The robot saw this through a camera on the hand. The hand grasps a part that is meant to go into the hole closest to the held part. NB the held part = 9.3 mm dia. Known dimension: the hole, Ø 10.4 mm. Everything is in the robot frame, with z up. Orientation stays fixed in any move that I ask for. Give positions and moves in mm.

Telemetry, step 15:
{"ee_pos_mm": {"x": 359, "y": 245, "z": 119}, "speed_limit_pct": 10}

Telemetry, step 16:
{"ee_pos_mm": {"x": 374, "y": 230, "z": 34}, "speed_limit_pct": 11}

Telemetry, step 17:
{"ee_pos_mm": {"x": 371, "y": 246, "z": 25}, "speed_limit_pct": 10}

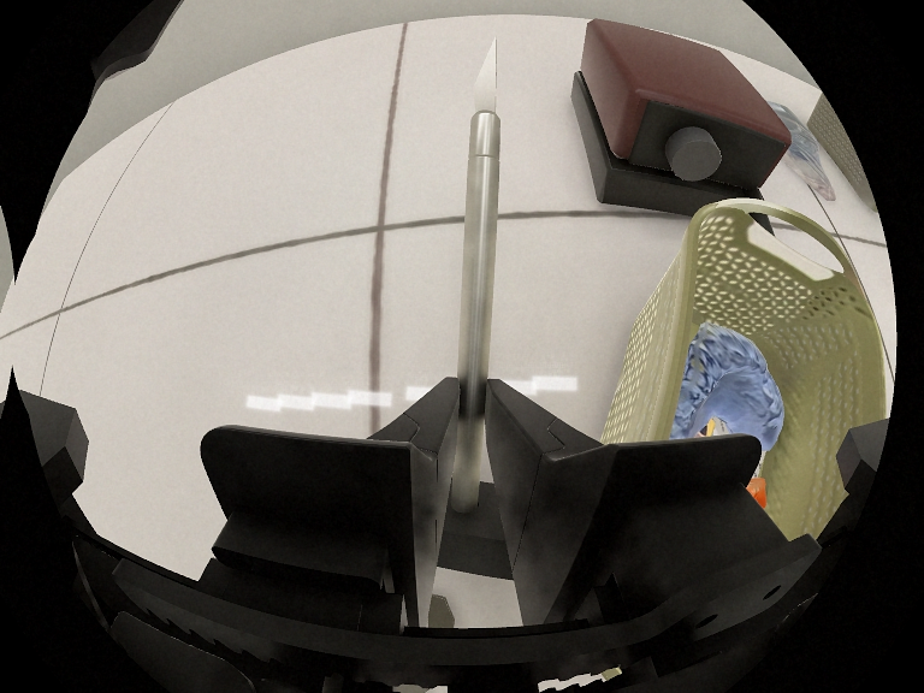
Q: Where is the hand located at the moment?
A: {"x": 371, "y": 246, "z": 25}
